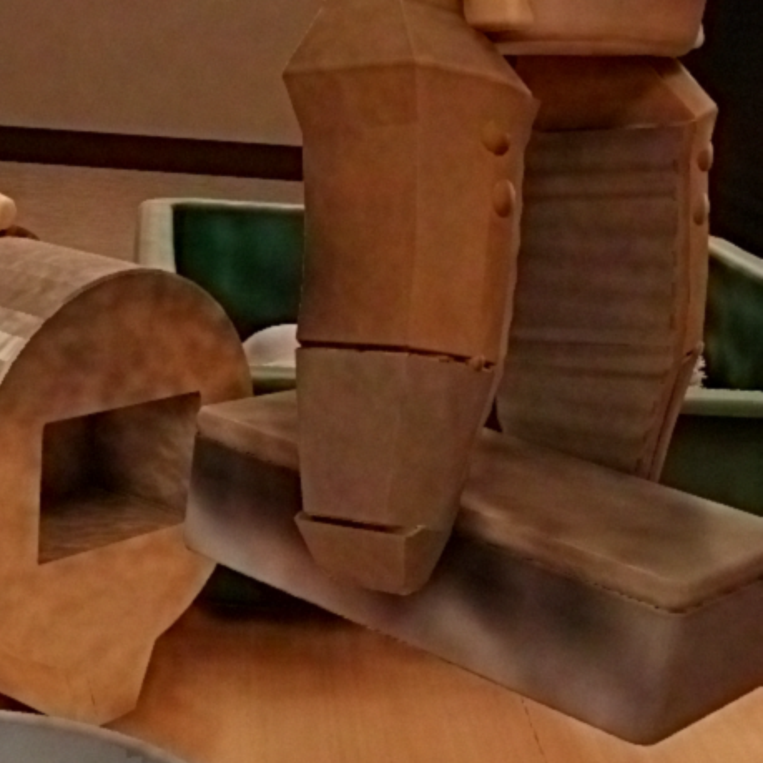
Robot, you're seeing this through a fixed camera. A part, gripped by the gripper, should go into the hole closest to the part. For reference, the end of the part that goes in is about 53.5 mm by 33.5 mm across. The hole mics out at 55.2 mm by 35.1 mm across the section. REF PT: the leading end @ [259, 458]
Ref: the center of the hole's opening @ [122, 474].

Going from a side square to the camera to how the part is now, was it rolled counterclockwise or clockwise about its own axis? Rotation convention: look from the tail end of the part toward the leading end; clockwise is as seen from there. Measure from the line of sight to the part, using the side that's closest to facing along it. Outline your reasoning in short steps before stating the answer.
Across its leading end, its midline runs from [251, 524] to [268, 391]
Square to the camera, that would run from [234, 524] to [284, 393]
So it's rolled about 22° counterclockwise
=> Counterclockwise

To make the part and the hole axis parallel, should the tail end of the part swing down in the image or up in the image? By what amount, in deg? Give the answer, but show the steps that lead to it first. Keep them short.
Leading end at [259, 458]
50 mm back along its center line: [429, 523]
If it were straight, that would be at [433, 512]
The difference has a component of 11.0 px down in the image
At about 4.56 px/mm, that's 11.0 / 4.56 = 2.4 mm
Its tail end leans asin(2.4 / 50) = 3° that way, so its leading end points up in the image
=> Up, 3°

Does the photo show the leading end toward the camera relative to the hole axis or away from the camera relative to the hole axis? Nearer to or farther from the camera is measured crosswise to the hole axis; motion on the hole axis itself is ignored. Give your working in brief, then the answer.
Leading end at [259, 458], hole at [122, 474]
Gap along the axis ≈ 34.3 mm
Pushed straight in, it lands at [155, 426]
Its miss has a component of 16.2 px away from the camera
Scale that way ≈ 2.65 px/mm
Offset = 16.2 / 2.65 = 6.1 mm
=> Away

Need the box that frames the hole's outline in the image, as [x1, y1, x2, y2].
[37, 390, 201, 565]

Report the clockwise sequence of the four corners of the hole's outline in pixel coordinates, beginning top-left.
[42, 423], [201, 390], [192, 520], [37, 565]

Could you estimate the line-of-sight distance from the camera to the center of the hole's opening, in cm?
42.2 cm

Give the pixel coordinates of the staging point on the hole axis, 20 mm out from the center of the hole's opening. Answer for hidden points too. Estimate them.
[181, 495]

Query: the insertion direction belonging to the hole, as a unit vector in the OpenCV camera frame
[-0.75, -0.25, 0.61]

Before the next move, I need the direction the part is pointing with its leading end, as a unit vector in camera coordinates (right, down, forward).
[-0.74, -0.30, 0.61]
